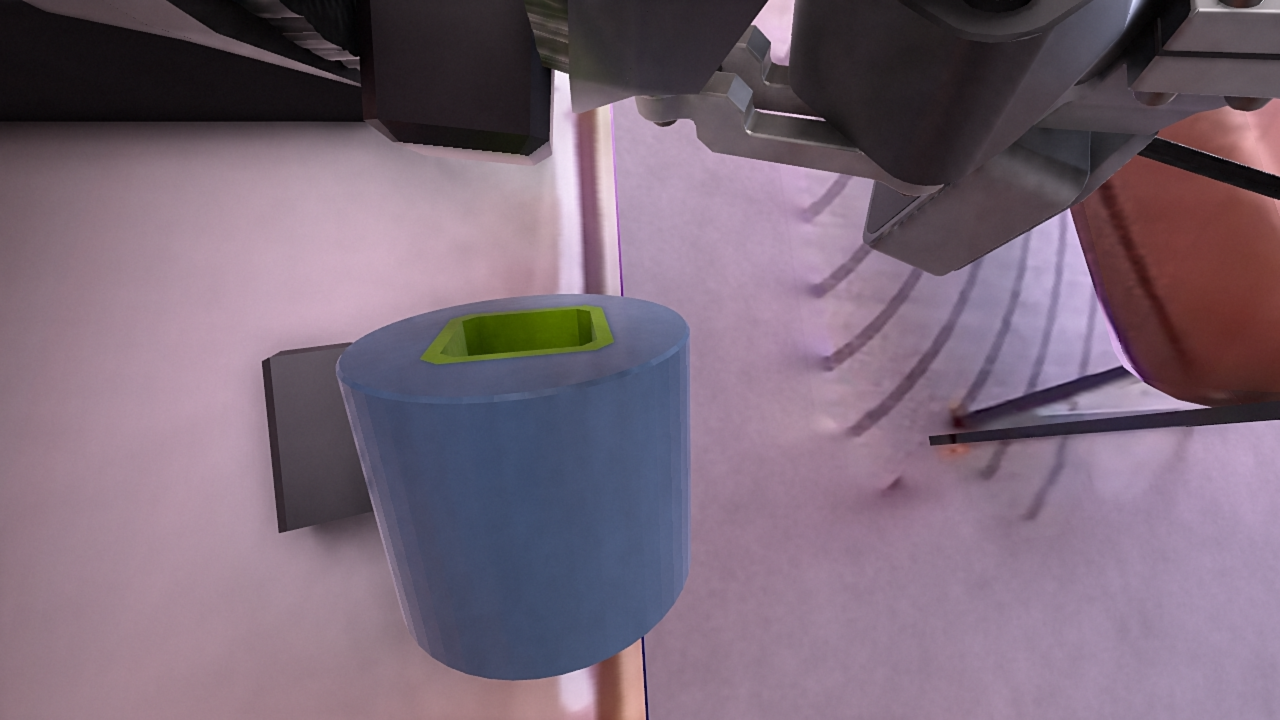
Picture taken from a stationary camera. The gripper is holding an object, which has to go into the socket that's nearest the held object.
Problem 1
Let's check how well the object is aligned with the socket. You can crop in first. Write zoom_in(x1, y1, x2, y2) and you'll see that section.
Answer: zoom_in(150, 0, 730, 580)
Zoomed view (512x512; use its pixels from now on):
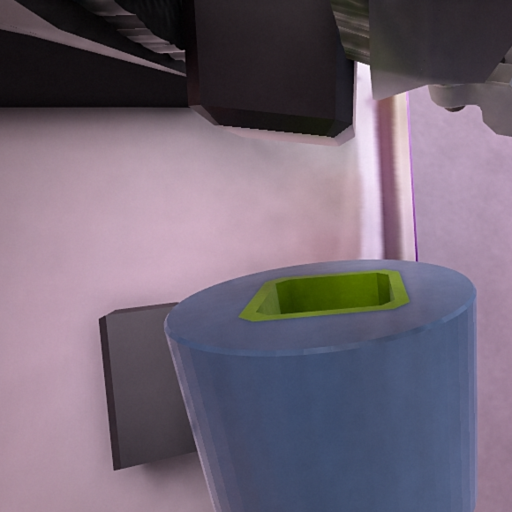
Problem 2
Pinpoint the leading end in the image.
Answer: [284, 137]
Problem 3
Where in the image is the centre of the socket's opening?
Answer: [330, 290]
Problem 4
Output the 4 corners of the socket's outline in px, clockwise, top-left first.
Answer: [277, 280], [387, 271], [396, 304], [252, 316]
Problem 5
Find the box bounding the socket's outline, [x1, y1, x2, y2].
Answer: [252, 271, 396, 316]
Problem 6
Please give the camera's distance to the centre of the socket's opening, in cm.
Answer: 8.1 cm
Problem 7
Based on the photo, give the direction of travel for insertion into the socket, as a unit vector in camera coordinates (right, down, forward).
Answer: [0.04, 0.94, 0.34]
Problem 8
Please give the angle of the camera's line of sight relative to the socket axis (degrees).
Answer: 74
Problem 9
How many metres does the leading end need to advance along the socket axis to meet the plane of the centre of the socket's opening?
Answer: 0.0258 m
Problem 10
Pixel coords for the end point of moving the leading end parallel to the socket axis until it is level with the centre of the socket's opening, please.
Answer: [308, 299]
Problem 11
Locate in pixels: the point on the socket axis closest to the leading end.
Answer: [310, 137]
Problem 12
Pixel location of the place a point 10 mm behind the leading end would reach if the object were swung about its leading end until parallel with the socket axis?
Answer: [273, 61]
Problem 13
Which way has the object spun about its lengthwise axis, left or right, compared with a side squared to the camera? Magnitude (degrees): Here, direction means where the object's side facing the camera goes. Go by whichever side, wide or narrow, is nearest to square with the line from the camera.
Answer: 9° left
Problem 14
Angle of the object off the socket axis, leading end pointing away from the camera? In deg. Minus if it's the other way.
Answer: -2
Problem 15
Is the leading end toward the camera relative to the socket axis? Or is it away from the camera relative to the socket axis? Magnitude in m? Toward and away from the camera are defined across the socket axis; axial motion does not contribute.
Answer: 0.0037 m toward
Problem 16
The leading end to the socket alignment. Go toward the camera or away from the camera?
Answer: Away
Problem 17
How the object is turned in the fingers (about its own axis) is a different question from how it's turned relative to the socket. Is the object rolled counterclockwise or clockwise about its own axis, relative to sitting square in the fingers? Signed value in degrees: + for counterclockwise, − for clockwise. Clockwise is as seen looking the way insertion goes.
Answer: 1
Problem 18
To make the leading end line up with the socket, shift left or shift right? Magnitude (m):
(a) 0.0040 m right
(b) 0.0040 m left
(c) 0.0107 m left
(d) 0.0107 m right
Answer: a
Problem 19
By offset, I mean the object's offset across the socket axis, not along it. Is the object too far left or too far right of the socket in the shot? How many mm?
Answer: Left, 4.0 mm
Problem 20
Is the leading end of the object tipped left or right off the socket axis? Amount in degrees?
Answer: 8° left
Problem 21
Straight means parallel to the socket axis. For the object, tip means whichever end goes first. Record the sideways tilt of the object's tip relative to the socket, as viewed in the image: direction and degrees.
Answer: Left, 8°
